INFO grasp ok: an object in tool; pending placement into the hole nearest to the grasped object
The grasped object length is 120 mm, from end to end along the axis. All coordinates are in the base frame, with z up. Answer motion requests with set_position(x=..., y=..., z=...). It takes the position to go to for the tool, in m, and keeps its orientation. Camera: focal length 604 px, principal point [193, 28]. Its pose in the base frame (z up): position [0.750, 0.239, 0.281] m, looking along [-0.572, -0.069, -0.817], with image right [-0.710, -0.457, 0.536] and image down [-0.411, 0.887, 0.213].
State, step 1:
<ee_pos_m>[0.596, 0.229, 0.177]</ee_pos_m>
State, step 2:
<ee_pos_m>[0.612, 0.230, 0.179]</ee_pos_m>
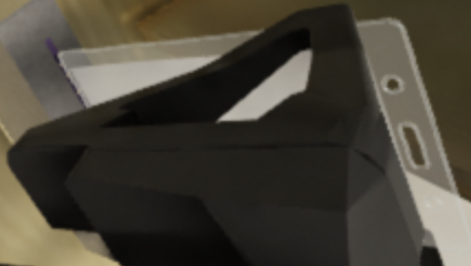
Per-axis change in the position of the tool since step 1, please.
[0.016, 0.001, 0.002]

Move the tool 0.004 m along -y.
set_position(x=0.612, y=0.226, z=0.179)

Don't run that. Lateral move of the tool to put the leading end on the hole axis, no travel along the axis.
set_position(x=0.609, y=0.230, z=0.178)
